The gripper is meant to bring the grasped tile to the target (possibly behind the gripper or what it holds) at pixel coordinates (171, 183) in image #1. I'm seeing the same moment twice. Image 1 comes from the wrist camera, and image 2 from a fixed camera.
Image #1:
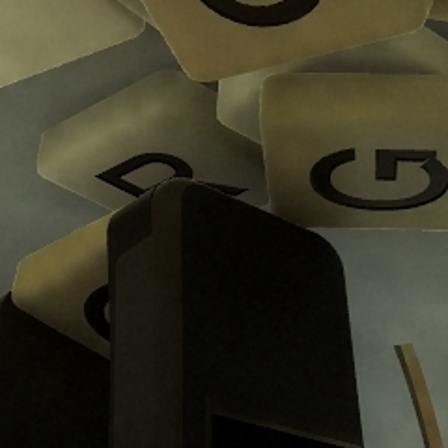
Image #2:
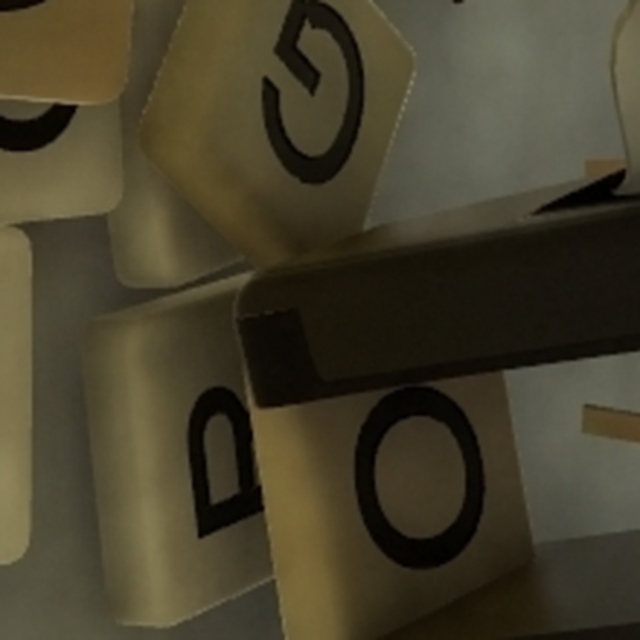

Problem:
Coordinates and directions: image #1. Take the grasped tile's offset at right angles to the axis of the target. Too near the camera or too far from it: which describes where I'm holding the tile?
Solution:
Too far from it.
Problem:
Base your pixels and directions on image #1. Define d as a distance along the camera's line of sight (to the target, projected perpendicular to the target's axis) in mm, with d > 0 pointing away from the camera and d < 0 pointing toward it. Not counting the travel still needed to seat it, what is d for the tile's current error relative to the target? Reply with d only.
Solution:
2.9
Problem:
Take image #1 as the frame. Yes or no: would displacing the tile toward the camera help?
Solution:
Yes
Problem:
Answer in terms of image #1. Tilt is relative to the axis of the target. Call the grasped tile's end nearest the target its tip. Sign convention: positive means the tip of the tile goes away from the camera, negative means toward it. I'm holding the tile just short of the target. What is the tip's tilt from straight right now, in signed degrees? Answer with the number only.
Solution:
12
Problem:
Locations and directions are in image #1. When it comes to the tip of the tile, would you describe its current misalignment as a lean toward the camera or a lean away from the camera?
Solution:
Away
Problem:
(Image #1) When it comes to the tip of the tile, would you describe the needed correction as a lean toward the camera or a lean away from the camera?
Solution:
Toward
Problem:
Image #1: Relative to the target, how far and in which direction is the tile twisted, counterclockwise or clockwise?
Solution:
It's twisted 4° clockwise.
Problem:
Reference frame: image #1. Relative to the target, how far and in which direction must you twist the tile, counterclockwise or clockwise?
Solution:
Twist it 4° counterclockwise.
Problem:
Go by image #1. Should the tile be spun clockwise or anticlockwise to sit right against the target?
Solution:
anticlockwise
